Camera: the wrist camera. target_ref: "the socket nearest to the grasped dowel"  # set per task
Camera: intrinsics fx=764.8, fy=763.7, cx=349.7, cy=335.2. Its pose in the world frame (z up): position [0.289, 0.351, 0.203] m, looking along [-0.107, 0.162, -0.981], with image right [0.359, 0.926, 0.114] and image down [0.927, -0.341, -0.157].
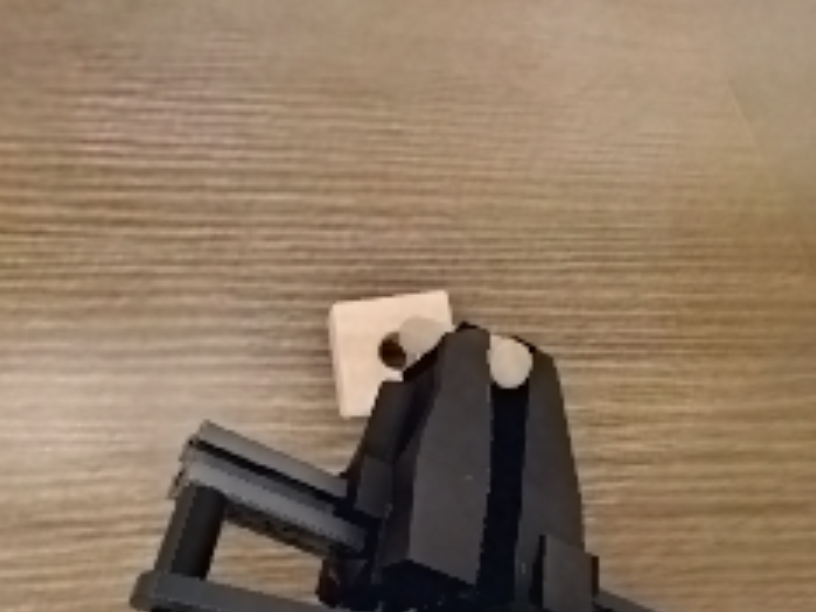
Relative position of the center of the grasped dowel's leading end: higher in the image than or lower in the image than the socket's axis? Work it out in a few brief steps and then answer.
Leading end at (415, 333), socket at (398, 350)
Gap along the axis ≈ 4.5 mm
Pushed straight in, it lands at (412, 336)
Its miss has a component of 13.7 px up in the image
Scale that way ≈ 3.91 px/mm
Offset = 13.7 / 3.91 = 3.5 mm
Answer: higher
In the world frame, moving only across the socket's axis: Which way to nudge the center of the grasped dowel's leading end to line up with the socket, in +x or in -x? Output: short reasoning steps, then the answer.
Move right ≈ -3.5 mm, along [0.36, 0.93, 0.00]
Move down in the image ≈ 3.5 mm, along [0.93, -0.36, 0.00]
x: -3.5 × 0.36 + 3.5 × 0.93 = 2.0 mm
Answer: +x
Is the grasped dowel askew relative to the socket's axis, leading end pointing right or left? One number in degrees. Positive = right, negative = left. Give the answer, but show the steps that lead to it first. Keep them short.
Leading end at (415, 333)
30 mm back along its center line: (466, 348)
If it were straight, that would be at (444, 311)
The difference has a component of 23.7 px right
At about 4.68 px/mm, that's 23.7 / 4.68 = 5.1 mm
Its tail end leans asin(5.1 / 30) = 10° that way, so its leading end points left
Answer: -10
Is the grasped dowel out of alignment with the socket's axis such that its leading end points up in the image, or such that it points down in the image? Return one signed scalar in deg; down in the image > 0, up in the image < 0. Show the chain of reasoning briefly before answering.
Leading end at (415, 333)
30 mm back along its center line: (466, 348)
If it were straight, that would be at (444, 311)
The difference has a component of 35.7 px down in the image
At about 4.71 px/mm, that's 35.7 / 4.71 = 7.6 mm
Its tail end leans asin(7.6 / 30) = 15° that way, so its leading end points up in the image
Answer: -15
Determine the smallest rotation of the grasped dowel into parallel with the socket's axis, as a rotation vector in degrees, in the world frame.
[4, -17, 0]
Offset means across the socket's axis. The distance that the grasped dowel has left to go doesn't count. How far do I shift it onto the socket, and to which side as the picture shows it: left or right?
3.5 mm to the left
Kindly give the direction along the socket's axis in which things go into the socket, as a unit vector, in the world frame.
[0.00, 0.00, -1.00]
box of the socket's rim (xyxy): [379, 330, 418, 369]
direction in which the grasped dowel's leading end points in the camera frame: [-0.28, -0.10, 0.96]
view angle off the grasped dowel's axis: 22°
